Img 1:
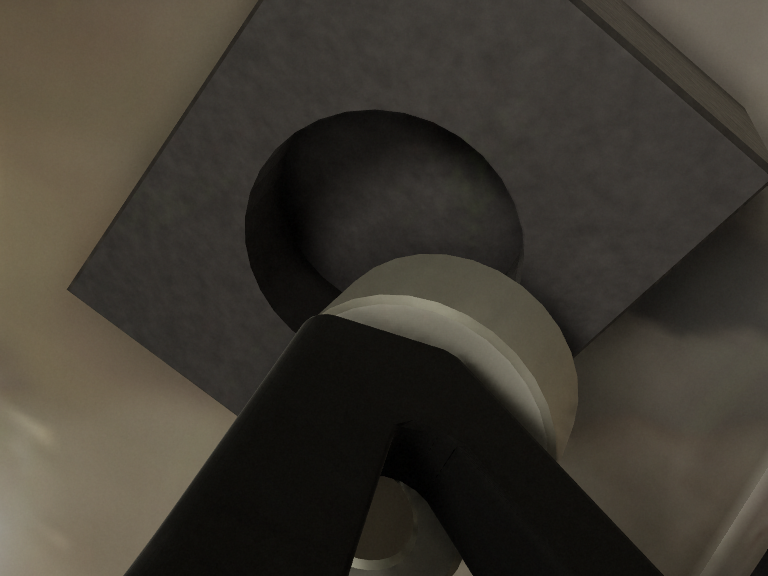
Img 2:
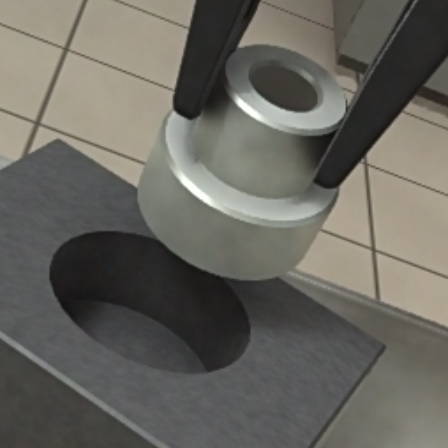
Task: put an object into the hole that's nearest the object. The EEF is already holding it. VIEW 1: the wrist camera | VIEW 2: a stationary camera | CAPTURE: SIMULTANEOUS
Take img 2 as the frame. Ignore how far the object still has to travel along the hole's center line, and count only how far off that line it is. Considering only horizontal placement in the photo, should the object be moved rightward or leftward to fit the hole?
It should be moved leftward.

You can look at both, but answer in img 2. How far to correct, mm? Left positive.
4.6 mm

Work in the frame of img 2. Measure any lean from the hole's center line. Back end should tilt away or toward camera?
away

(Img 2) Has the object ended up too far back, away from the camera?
Yes

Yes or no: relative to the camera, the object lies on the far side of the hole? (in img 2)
Yes
